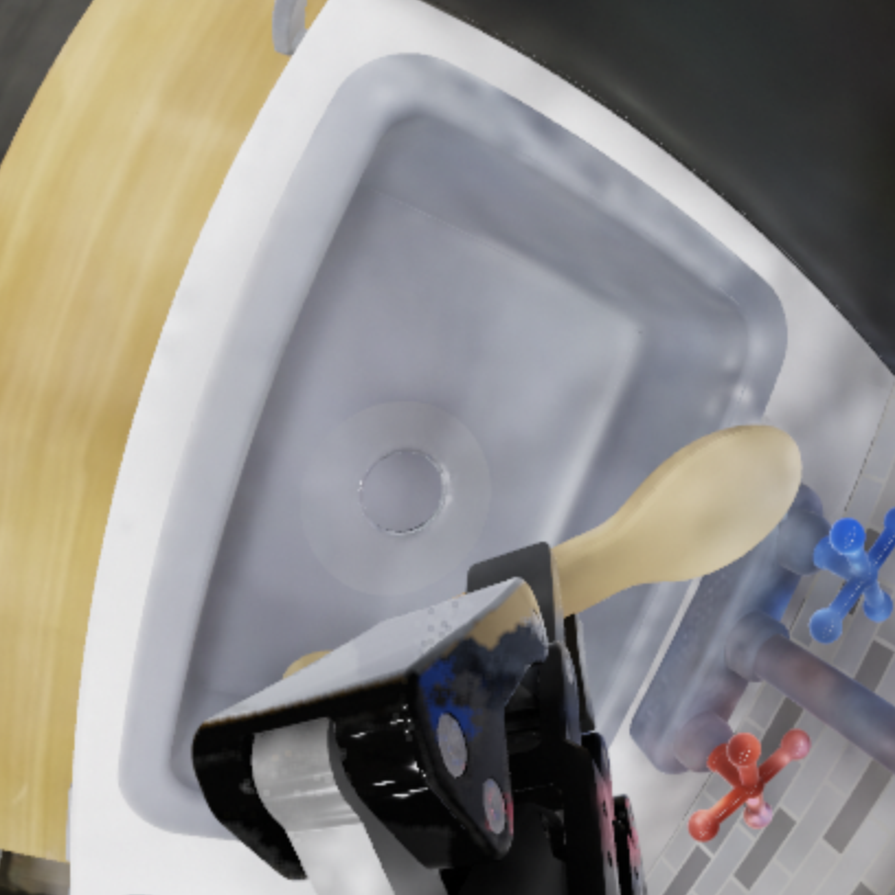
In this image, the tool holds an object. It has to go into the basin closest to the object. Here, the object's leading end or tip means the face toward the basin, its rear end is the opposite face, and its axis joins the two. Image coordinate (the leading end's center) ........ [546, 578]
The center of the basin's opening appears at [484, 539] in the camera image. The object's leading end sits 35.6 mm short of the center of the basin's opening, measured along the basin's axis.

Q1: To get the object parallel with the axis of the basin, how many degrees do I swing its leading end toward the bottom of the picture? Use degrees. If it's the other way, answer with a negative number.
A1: 10
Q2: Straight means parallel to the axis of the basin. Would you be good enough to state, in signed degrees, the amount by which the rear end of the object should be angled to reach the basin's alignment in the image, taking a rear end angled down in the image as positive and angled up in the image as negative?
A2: -10°
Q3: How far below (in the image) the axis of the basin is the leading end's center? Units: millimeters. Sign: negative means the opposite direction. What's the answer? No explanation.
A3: -0.4
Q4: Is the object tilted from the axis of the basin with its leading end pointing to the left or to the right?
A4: Right
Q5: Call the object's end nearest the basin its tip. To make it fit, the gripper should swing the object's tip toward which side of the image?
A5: Left
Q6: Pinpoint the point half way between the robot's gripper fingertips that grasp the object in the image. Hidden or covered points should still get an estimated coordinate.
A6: [527, 595]
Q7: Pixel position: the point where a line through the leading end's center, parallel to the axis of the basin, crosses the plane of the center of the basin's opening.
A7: [491, 537]
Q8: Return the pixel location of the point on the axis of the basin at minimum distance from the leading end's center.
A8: [538, 580]
